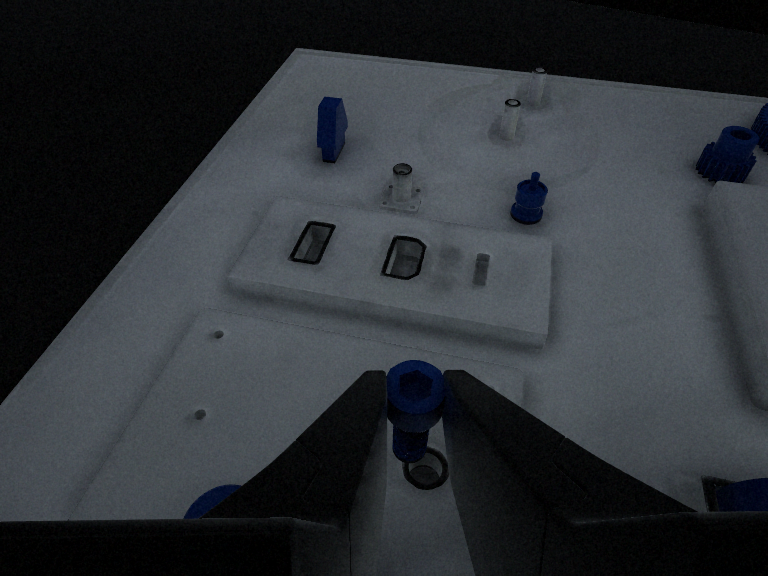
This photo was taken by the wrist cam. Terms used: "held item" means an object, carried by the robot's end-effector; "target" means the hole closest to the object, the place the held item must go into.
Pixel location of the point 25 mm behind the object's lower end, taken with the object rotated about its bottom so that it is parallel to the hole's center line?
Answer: (413, 389)
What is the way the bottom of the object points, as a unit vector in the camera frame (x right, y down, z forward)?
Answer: [-0.01, 0.66, 0.75]
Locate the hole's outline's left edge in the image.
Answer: (408, 465)
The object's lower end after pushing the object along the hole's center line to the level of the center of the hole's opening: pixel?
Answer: (406, 489)
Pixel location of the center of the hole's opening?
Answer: (425, 467)
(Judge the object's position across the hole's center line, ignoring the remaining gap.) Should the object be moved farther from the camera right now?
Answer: Yes
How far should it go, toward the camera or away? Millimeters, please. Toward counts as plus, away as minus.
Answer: -6.9 mm
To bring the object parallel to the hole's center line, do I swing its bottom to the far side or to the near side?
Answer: near side
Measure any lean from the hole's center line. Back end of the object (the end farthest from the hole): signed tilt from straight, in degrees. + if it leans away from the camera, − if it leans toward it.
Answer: -2°
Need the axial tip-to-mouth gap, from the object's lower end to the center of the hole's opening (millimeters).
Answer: 24.1 mm
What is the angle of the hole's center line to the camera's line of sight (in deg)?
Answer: 25 degrees
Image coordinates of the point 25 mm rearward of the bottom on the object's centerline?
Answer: (414, 392)
